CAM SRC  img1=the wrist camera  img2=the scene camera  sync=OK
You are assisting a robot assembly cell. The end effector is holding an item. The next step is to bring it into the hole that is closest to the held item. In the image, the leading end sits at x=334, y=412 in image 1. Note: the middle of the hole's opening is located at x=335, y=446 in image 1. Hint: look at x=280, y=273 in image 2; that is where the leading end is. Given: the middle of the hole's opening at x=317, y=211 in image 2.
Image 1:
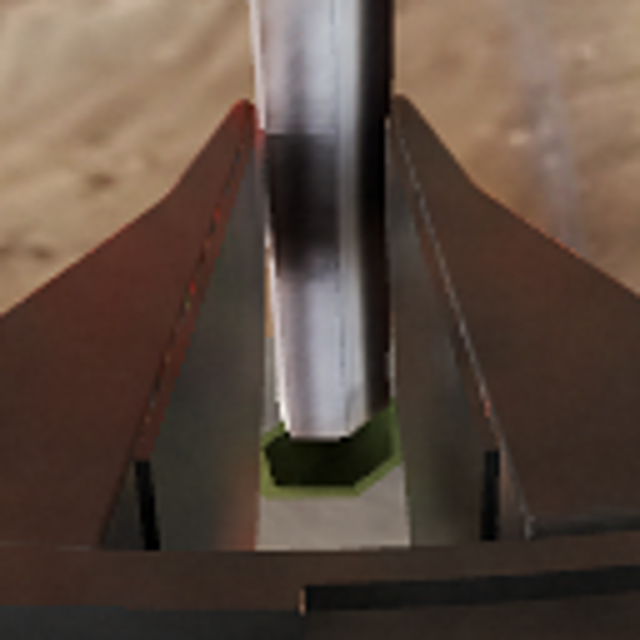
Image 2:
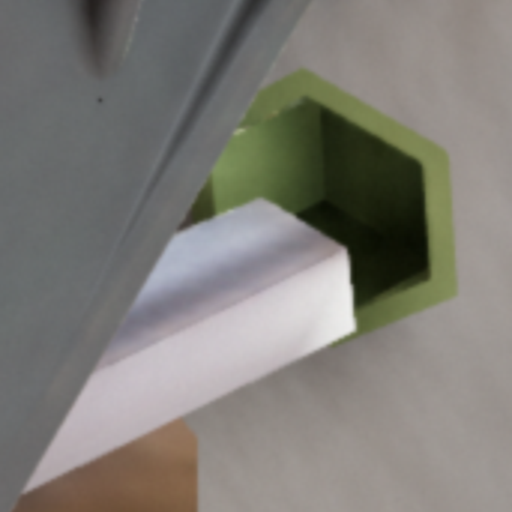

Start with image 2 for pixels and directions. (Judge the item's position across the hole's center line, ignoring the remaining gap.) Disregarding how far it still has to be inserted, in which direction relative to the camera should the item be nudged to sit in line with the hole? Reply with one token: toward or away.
toward

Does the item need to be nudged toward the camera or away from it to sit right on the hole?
Toward it

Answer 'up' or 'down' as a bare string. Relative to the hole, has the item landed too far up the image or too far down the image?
down

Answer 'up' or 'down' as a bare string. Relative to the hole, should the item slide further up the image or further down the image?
up

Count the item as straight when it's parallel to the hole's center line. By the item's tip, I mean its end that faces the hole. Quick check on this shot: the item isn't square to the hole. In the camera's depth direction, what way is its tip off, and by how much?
Away from the camera, 3°

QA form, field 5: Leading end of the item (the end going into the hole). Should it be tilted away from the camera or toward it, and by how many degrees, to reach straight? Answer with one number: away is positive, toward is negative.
-3°

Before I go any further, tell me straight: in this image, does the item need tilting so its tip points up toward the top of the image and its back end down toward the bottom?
Yes
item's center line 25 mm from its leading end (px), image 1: x=328, y=269
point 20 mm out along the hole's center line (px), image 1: x=331, y=329
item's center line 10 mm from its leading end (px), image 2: x=164, y=325
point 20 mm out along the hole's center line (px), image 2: x=73, y=334
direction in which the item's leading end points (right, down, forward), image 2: [0.58, -0.34, 0.74]
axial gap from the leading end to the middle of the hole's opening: 2.8 mm
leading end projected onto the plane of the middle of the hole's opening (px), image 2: x=311, y=257
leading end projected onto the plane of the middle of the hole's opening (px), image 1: x=335, y=427

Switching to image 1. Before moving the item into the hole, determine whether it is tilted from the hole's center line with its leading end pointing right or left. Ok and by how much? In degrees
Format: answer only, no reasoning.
0°
